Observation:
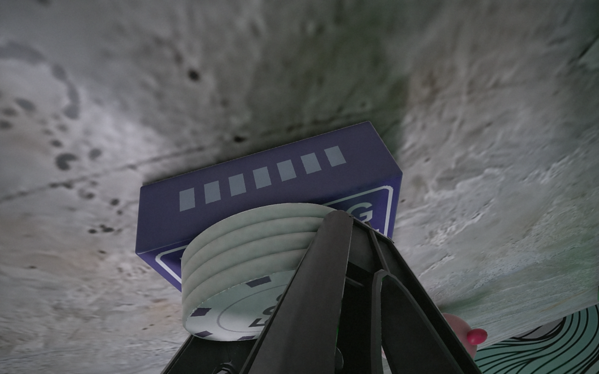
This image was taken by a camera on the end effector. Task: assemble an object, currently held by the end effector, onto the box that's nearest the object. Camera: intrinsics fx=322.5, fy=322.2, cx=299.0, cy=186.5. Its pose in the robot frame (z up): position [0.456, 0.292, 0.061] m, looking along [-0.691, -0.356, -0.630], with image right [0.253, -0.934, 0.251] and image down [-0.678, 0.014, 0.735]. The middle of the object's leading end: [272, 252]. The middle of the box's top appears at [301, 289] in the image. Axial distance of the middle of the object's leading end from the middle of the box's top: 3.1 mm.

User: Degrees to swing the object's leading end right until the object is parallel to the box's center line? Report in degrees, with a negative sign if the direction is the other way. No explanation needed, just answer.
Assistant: -1
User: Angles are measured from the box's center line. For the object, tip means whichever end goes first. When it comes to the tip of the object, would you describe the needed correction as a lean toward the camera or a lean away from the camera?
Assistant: Away
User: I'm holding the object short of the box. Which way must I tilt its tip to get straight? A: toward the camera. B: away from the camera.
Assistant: B
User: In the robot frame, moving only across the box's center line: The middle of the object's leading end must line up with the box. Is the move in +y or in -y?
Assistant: -y
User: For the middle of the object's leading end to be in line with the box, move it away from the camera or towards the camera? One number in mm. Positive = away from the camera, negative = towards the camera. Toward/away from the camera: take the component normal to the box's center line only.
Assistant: +33.7
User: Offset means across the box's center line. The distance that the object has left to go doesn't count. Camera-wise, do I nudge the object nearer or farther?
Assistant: farther
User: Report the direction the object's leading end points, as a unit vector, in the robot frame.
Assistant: [0.05, 0.00, -1.00]
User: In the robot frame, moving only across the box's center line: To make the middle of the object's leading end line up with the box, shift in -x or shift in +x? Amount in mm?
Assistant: -x, 29.9 mm
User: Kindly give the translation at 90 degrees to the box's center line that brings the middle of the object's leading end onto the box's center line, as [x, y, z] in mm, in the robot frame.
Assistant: [-29.9, -16.3, 0.0]
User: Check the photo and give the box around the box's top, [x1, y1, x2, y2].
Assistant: [132, 172, 405, 350]
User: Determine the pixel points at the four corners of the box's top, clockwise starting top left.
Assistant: [132, 253], [405, 172], [381, 307], [247, 350]
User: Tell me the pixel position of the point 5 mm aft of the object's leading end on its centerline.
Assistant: [276, 272]
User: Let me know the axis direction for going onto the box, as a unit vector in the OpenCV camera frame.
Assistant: [-0.25, -0.74, 0.63]
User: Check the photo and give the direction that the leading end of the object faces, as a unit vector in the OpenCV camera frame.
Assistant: [-0.23, -0.77, 0.59]
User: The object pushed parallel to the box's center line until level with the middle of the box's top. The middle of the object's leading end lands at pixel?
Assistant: [269, 241]
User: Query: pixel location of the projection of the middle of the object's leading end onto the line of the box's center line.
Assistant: [303, 299]
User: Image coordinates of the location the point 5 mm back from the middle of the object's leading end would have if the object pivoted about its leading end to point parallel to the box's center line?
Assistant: [276, 272]
